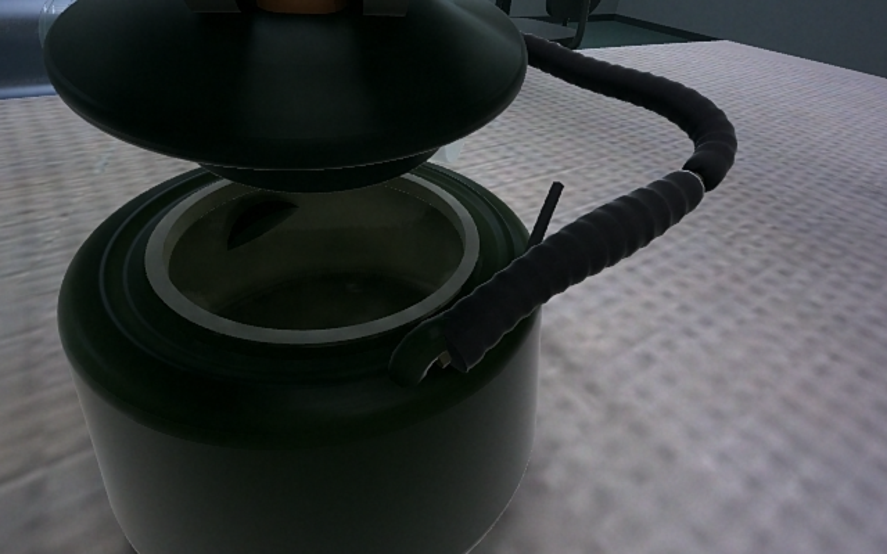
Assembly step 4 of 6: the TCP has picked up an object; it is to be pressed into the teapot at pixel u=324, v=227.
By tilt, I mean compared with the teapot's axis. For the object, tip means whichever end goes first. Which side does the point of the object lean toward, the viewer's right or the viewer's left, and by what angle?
The viewer's right, 2°
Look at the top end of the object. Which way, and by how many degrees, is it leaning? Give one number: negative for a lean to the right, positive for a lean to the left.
+2°
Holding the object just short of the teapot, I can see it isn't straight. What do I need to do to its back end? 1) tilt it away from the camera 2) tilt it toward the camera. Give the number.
1
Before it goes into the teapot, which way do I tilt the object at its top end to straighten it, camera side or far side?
Far side
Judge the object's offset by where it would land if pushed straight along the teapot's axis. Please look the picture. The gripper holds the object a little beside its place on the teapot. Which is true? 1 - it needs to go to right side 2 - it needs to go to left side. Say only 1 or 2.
2
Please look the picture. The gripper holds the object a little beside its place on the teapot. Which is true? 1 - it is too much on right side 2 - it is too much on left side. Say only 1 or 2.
1
